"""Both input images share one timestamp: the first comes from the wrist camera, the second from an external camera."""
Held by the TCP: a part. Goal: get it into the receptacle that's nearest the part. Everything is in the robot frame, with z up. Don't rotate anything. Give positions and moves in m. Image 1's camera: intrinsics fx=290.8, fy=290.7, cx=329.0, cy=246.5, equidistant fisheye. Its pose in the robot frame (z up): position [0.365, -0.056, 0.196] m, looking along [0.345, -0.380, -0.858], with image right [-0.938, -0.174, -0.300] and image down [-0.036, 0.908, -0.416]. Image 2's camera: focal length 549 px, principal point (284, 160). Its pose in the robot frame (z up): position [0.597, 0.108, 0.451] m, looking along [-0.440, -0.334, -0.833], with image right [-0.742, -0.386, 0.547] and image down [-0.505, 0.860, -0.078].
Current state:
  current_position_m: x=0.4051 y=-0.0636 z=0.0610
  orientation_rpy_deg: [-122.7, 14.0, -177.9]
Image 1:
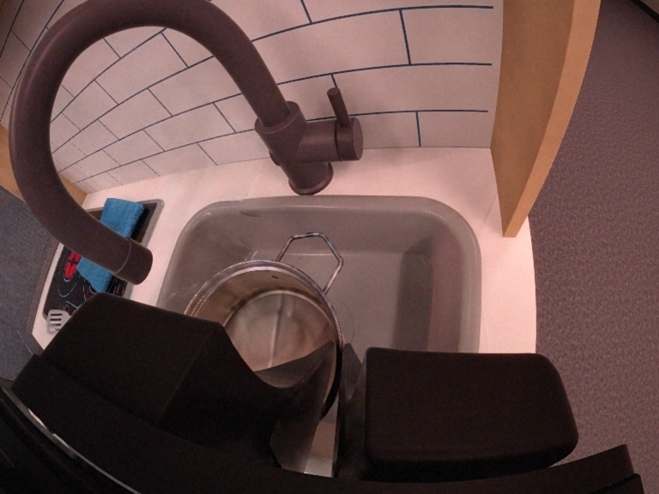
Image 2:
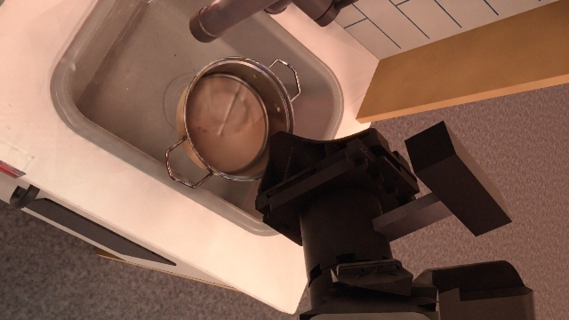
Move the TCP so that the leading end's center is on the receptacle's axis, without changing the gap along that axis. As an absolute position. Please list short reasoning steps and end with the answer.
Now at x=0.4051 y=-0.0636 z=0.0610
Move by x=0.0103 y=-0.0266 z=0.0000
x: 0.4051 + 0.0103 = 0.4154
y: -0.0636 - 0.0266 = -0.0902
z: 0.0610 + 0.0000 = 0.0610
=> x=0.4154 y=-0.0902 z=0.0610
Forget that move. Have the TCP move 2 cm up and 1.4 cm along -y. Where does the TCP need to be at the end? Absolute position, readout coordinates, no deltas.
x=0.4051 y=-0.0776 z=0.0810
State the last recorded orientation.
[-122.7, 14.0, -177.9]
